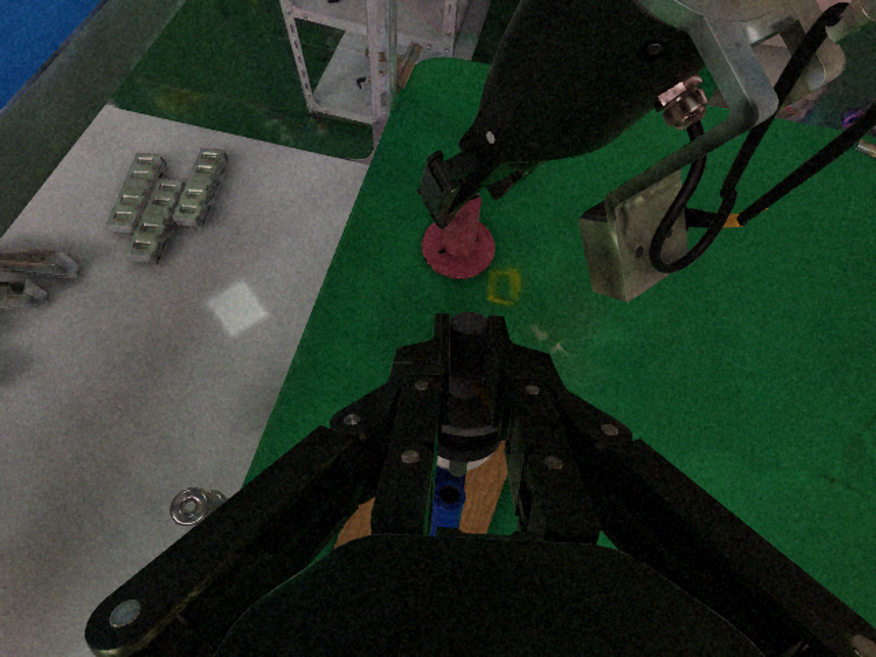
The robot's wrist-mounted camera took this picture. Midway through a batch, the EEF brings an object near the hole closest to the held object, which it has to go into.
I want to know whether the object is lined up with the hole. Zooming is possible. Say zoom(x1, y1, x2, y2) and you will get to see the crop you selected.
zoom(370, 390, 540, 560)
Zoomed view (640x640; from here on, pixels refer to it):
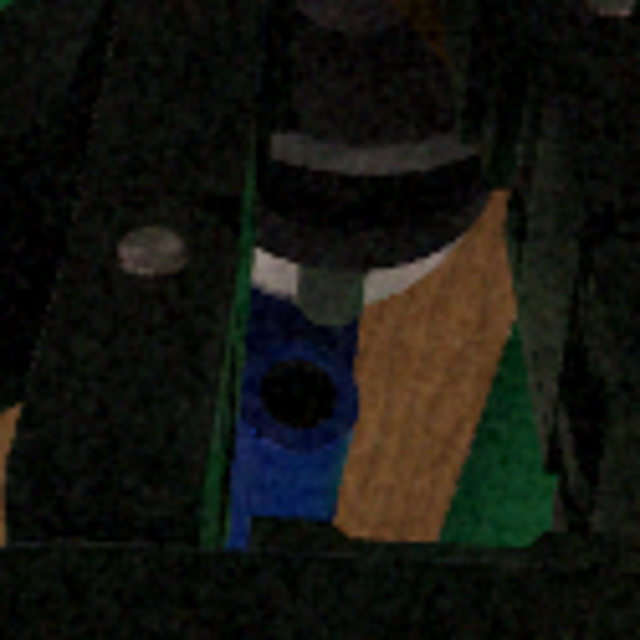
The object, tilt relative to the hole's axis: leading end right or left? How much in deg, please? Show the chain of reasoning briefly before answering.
Leading end at (329, 303)
30 mm back along its center line: (344, 120)
If it were straight, that would be at (368, 139)
The difference has a component of 27.0 px left
At about 9.28 px/mm, that's 27.0 / 9.28 = 2.9 mm
Its tail end leans asin(2.9 / 30) = 6° that way, so its leading end points right
=> right, 6 deg
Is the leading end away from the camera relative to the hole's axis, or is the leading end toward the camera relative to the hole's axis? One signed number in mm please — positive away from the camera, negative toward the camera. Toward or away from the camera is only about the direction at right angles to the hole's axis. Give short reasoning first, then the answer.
Leading end at (329, 303), hole at (298, 393)
Gap along the axis ≈ 33.1 mm
Pushed straight in, it lands at (295, 452)
Its miss has a component of 57.3 px toward the camera
Scale that way ≈ 6.89 px/mm
Offset = 57.3 / 6.89 = 8.3 mm
=> -8.3
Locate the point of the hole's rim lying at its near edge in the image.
(291, 422)
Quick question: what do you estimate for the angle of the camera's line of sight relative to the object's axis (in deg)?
39 deg
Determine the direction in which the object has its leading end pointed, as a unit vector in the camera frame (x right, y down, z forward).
[-0.03, 0.83, 0.55]
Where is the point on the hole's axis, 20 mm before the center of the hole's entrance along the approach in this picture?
(317, 306)
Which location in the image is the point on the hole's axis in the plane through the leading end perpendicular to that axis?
(331, 243)
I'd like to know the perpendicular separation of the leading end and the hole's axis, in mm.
8.4 mm
